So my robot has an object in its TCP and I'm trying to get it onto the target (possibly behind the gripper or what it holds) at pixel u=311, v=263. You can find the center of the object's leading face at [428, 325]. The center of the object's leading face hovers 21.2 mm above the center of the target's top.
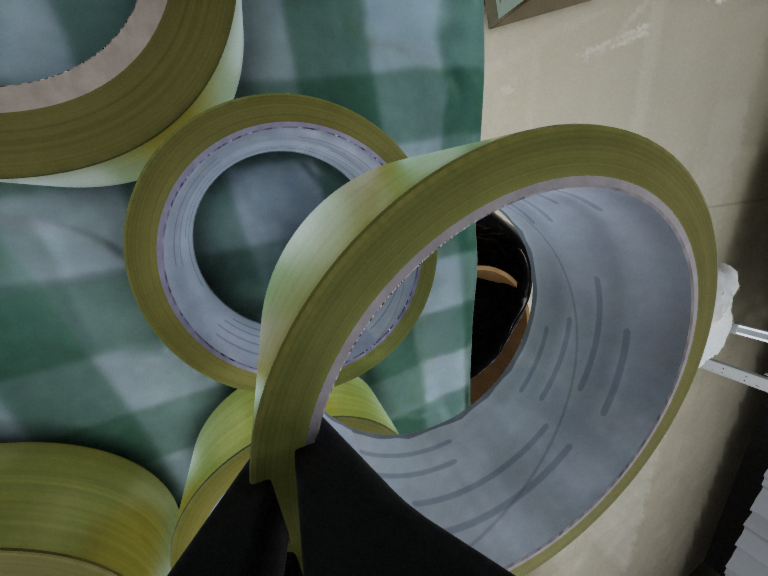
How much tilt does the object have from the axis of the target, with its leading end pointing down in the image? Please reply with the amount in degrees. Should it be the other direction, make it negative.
-2

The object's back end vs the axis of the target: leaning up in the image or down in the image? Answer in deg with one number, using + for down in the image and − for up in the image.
2

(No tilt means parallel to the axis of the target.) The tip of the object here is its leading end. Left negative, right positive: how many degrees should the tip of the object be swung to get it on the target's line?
-3°

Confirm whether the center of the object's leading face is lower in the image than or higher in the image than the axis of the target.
lower

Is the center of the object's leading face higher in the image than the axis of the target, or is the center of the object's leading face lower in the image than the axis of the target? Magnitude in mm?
16.7 mm lower

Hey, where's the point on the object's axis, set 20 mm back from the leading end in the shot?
[469, 360]

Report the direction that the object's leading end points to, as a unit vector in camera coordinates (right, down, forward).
[-0.34, -0.30, 0.89]

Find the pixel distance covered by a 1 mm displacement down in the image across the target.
3.3

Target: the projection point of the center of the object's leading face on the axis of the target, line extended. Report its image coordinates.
[327, 279]

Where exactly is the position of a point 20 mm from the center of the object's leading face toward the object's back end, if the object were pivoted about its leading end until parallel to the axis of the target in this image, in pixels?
[473, 357]

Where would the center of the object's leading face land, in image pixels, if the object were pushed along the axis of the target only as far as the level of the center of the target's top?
[397, 303]
